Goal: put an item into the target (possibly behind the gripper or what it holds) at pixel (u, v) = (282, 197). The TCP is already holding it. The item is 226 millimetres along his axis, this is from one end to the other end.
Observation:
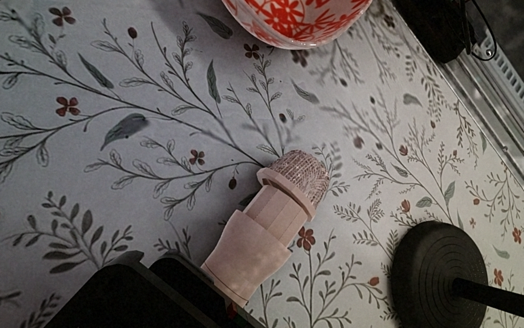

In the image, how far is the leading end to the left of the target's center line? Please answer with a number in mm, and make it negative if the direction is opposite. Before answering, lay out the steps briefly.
Leading end at (285, 202), target at (282, 197)
Gap along the axis ≈ 2.6 mm
Pushed straight in, it lands at (287, 199)
Its miss has a component of 5.0 px right
Scale that way ≈ 1.45 px/mm
Offset = 5.0 / 1.45 = 3.4 mm
Final answer: -3.4

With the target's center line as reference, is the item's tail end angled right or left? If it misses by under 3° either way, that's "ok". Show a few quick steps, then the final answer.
Leading end at (285, 202)
50 mm back along its center line: (238, 264)
If it were straight, that would be at (234, 261)
The difference has a component of 5.1 px right
At about 1.63 px/mm, that's 5.1 / 1.63 = 3.1 mm
Its tail end leans asin(3.1 / 50) = 4° that way, so its leading end points left
Final answer: Right

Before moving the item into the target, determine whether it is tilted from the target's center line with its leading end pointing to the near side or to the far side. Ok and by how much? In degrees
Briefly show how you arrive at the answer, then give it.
If it were straight, the item would be seen about 77° from end-on
It's seen about 77° from end-on
Its tail end leans 77 - 77 = 0°
Final answer: 0°

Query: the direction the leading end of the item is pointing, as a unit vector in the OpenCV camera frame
[0.62, -0.73, 0.29]

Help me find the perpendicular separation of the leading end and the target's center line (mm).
6.2 mm
